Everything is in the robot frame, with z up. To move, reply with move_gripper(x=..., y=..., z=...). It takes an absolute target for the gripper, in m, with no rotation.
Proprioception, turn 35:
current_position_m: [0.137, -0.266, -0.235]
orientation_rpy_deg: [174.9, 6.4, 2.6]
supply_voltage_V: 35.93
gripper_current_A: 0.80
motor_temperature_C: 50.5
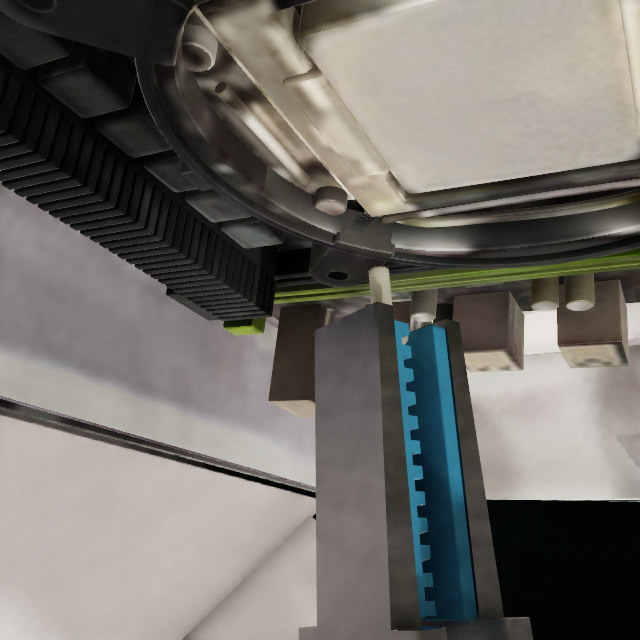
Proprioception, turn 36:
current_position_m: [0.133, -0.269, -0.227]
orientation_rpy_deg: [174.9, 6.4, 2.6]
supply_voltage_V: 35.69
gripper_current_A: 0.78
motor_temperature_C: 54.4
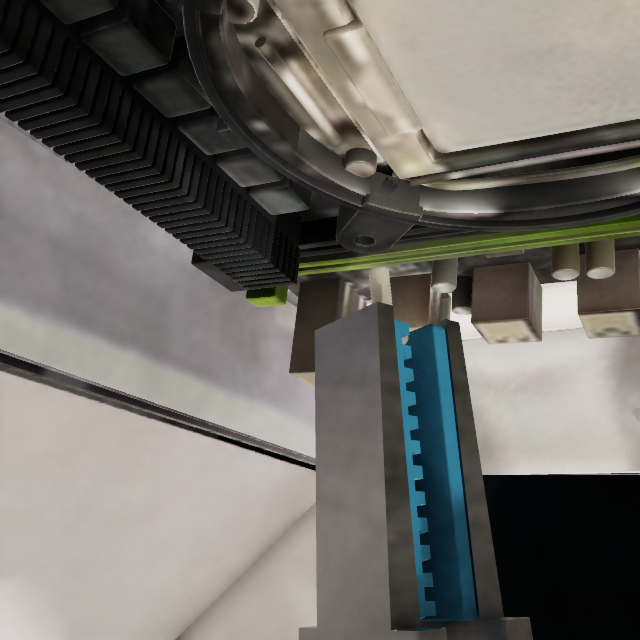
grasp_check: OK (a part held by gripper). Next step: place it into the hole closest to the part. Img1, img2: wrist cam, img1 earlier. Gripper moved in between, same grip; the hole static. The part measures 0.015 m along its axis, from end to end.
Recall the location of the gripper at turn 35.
[0.137, -0.266, -0.235]
